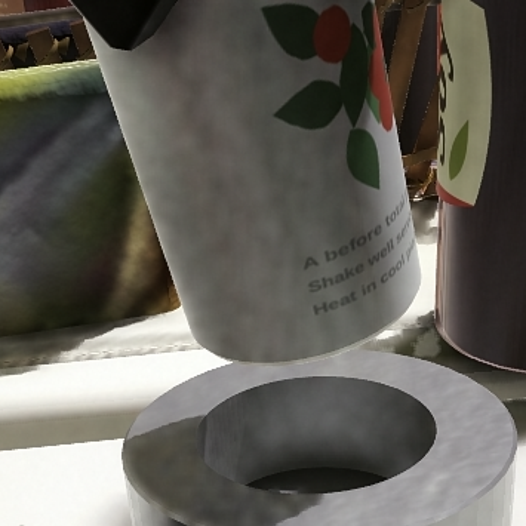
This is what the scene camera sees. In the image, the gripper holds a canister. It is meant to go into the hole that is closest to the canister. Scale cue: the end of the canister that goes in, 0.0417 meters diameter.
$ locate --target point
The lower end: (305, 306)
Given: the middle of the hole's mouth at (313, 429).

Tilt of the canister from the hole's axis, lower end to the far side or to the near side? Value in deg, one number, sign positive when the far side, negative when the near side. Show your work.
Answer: If it were straight, the canister would be seen about 68° from end-on
It's seen about 61° from end-on
Its top leans 68 - 61 = 7° to the near side, so its lower end points to the far side
So: 7
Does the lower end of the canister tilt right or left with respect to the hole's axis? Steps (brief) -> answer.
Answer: Lower end at (305, 306)
30 mm back along its center line: (265, 145)
If it were straight, that would be at (296, 133)
The difference has a component of 31.0 px left
At about 6.23 px/mm, that's 31.0 / 6.23 = 5.0 mm
Its top leans asin(5.0 / 30) = 10° that way, so its lower end points right
So: Right
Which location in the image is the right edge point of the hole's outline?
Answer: (436, 422)
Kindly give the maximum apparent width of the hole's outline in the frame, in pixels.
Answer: 241
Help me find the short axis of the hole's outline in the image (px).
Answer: 117
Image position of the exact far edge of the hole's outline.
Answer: (311, 376)
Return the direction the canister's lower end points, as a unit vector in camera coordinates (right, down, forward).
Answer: [0.28, 0.76, 0.59]
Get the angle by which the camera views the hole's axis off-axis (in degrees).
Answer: 61
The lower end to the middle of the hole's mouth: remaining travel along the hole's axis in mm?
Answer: 25.1 mm
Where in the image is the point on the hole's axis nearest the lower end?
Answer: (307, 305)
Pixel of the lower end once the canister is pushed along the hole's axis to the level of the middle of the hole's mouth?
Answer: (311, 429)
